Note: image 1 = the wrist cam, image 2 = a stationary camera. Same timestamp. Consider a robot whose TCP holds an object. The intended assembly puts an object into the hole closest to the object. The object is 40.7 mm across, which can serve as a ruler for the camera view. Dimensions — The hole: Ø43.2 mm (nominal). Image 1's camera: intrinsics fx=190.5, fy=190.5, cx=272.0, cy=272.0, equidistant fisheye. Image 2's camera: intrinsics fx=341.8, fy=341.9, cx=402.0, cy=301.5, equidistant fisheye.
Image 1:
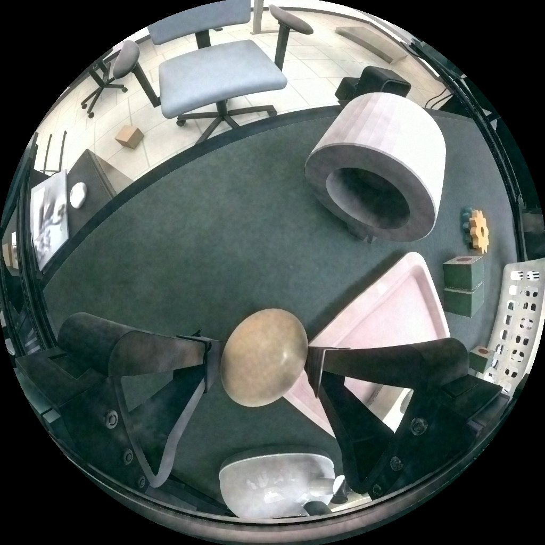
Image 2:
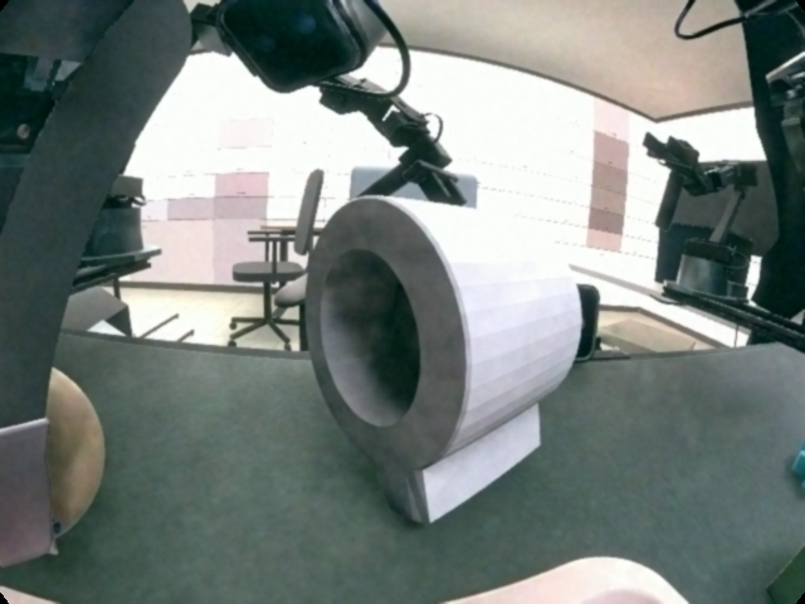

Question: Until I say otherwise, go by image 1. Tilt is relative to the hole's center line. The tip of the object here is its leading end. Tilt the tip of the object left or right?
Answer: Right
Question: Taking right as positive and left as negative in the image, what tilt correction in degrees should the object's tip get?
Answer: 3°
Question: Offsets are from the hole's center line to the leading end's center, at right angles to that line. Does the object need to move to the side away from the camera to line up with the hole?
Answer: No
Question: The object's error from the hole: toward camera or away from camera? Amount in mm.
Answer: Away from camera, 9 mm.
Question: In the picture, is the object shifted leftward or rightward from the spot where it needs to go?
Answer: It's shifted leftward.
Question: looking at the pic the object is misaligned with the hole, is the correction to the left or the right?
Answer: to the right
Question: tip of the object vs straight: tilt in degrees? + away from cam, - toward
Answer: -9°
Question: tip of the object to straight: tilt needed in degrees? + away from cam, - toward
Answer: +9°
